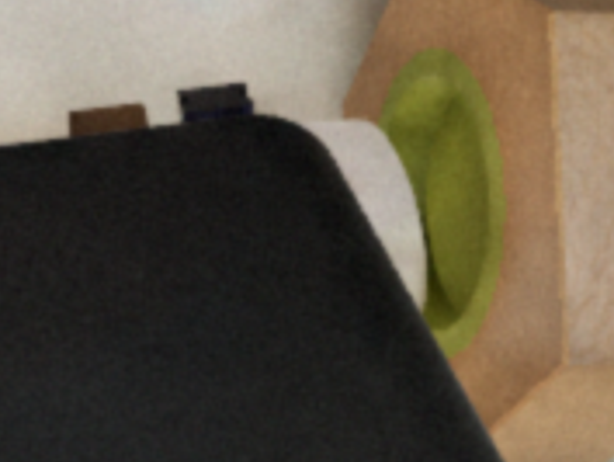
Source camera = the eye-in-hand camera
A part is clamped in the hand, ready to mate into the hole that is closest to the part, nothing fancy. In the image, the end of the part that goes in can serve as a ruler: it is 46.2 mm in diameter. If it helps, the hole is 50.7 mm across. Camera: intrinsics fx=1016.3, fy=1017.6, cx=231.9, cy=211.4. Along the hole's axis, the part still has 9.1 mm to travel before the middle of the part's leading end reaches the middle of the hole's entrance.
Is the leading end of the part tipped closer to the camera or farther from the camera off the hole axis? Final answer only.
closer

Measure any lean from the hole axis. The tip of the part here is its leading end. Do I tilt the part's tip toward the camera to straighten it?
No.

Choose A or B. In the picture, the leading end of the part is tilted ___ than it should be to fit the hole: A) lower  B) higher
B

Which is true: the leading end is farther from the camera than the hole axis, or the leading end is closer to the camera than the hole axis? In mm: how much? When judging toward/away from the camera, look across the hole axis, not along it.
2.3 mm farther

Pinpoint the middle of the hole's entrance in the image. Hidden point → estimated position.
(427, 204)

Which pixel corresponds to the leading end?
(380, 227)

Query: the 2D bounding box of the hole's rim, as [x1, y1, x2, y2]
[378, 75, 489, 331]

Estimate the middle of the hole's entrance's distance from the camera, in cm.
20.6 cm

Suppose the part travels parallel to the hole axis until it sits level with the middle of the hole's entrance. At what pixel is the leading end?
(422, 226)

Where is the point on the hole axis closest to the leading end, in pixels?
(384, 204)
